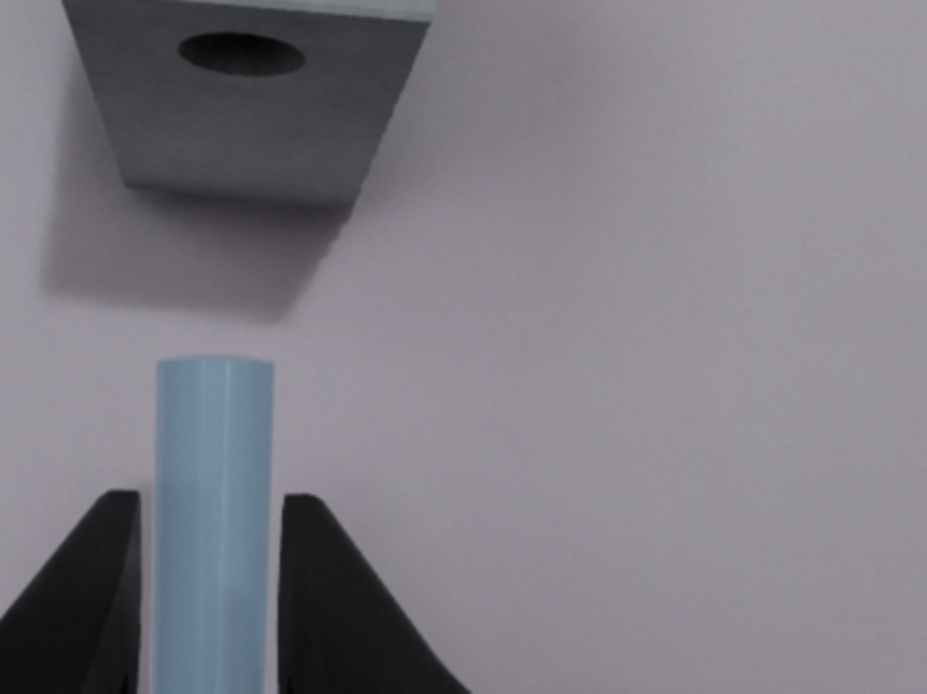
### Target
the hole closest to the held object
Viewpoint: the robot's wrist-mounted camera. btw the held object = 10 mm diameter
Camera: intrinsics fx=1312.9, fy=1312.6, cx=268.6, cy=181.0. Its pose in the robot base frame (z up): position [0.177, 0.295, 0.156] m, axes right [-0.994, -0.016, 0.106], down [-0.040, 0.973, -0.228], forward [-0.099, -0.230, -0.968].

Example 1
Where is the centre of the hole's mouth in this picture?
(241,55)

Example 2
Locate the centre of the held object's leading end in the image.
(215,355)

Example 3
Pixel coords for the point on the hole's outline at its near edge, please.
(243,33)

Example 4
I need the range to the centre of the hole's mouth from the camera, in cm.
10.9 cm

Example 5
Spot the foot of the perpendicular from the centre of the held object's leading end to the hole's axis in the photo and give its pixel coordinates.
(214,345)

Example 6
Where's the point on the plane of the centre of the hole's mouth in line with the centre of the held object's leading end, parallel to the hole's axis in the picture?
(240,80)

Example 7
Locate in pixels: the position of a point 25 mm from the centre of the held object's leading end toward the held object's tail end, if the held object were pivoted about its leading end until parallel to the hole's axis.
(186,673)

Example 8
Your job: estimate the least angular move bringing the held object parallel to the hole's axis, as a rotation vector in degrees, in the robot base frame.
[5, 0, -4]

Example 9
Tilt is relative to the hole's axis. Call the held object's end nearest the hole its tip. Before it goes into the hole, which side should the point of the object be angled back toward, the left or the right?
It should be angled back toward the right.

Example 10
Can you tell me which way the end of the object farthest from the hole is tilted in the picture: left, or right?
Right

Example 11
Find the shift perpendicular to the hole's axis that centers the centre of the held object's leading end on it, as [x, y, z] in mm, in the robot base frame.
[0.5, 0.0, 6.7]

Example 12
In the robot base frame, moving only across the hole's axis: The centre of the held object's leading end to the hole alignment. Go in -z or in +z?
+z

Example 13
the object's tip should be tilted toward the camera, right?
no

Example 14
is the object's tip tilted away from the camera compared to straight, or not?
no

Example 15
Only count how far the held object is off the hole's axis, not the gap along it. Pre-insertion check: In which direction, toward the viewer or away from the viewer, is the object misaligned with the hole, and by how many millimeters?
Away from the viewer, 7 mm
